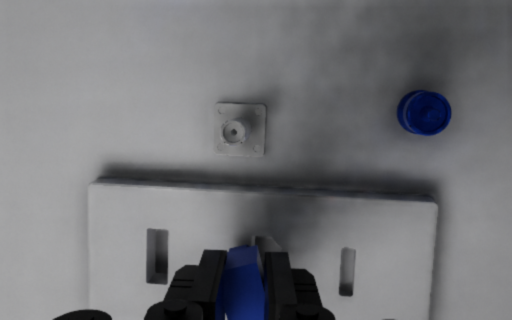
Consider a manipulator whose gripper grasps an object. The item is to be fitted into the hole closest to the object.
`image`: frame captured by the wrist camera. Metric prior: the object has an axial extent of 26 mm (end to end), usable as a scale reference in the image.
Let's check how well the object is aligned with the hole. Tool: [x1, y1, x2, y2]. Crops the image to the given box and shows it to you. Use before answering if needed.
[200, 190, 310, 300]
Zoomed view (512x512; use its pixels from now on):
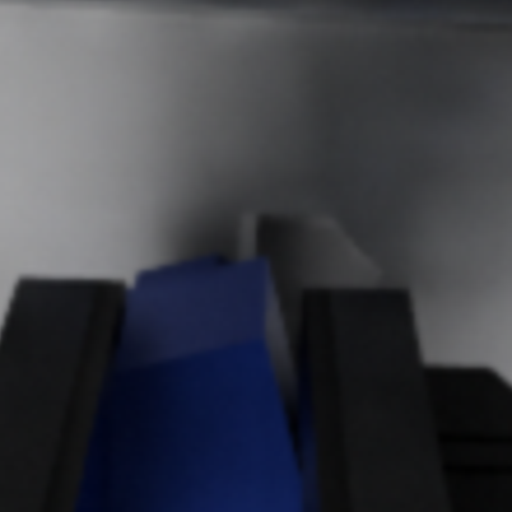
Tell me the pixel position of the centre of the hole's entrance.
(306, 343)
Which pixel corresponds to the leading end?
(218, 367)
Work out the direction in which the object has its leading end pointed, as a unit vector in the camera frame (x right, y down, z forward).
[0.01, -0.14, 0.99]
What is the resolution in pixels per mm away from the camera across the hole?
13.3
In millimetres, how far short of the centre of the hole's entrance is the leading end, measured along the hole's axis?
2 mm
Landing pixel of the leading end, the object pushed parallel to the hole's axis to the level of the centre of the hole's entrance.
(222, 357)
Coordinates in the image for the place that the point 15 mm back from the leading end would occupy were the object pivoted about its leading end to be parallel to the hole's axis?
(190, 444)
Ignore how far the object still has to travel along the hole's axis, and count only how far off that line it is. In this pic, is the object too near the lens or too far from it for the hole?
Too far
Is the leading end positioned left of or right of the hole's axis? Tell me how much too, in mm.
5 mm left
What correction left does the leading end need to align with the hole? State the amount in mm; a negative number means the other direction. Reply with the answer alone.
-5
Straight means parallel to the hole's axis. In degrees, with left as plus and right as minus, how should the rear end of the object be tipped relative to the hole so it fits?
+6°
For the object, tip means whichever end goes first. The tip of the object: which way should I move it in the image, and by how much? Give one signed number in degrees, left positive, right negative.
-6°
